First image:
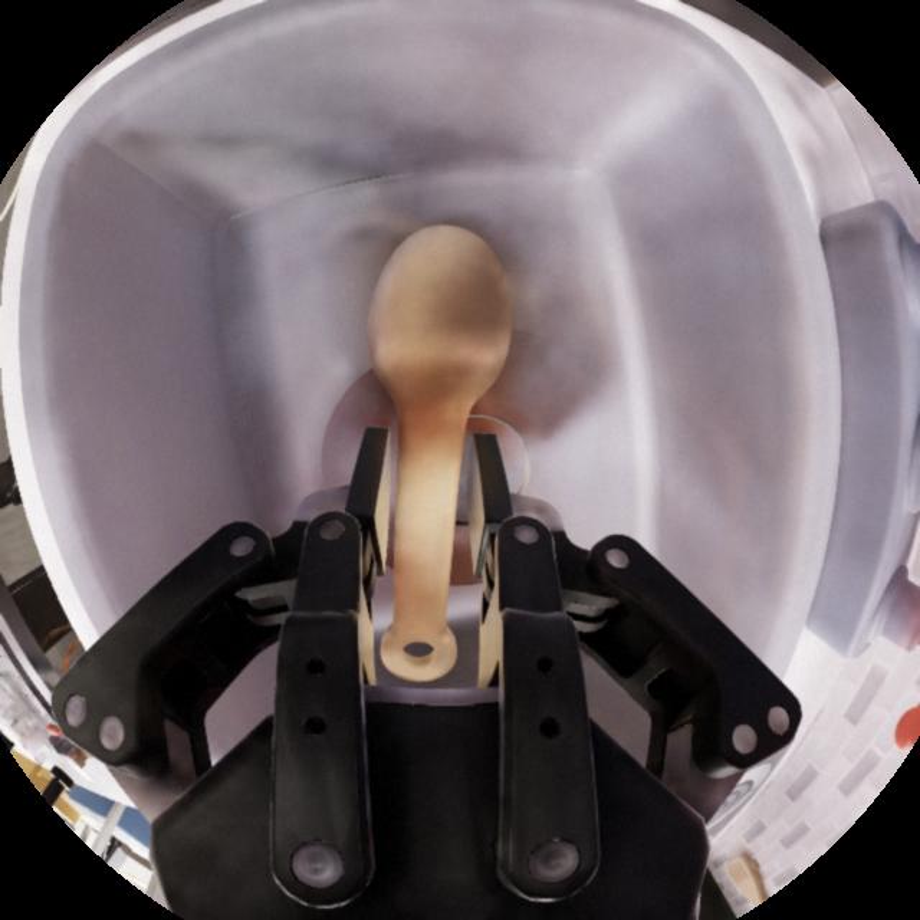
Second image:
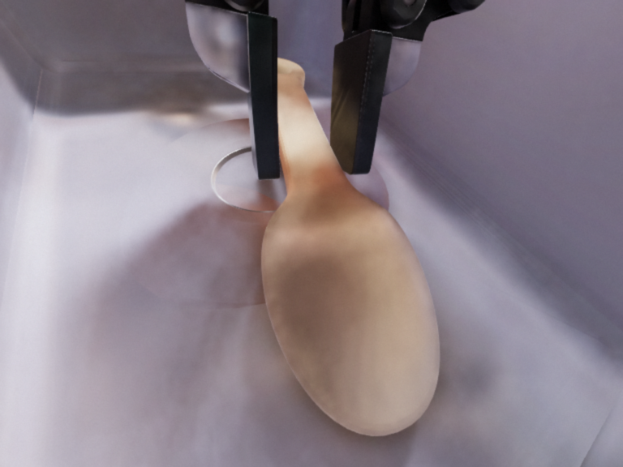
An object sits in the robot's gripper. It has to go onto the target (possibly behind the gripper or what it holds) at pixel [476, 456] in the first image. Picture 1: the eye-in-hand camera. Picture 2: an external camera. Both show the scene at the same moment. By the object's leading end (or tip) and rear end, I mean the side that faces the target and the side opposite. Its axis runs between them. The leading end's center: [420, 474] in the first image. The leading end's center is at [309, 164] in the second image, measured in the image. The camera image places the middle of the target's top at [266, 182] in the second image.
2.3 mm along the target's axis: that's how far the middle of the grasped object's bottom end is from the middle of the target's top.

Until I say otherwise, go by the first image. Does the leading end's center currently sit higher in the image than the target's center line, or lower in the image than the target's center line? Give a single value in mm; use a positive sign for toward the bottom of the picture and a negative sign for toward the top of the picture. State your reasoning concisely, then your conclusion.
Leading end at [420, 474], target at [476, 456]
Gap along the axis ≈ 2.3 mm
Pushed straight on, it lands at [420, 472]
Its miss has a component of 15.6 px toward the bottom of the picture
Scale that way ≈ 3.03 px/mm
Offset = 15.6 / 3.03 = 5.1 mm
Answer: 5.1
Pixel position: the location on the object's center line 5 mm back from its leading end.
[420, 478]
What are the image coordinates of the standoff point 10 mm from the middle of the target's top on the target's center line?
[480, 462]
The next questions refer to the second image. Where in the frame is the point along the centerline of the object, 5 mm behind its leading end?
[311, 153]
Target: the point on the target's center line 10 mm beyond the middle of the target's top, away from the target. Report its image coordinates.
[266, 159]
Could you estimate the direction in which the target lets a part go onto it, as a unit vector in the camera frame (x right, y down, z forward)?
[-0.16, 0.57, 0.81]
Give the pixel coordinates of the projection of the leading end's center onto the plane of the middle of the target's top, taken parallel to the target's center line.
[308, 169]
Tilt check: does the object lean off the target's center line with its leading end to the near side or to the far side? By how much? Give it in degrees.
0°
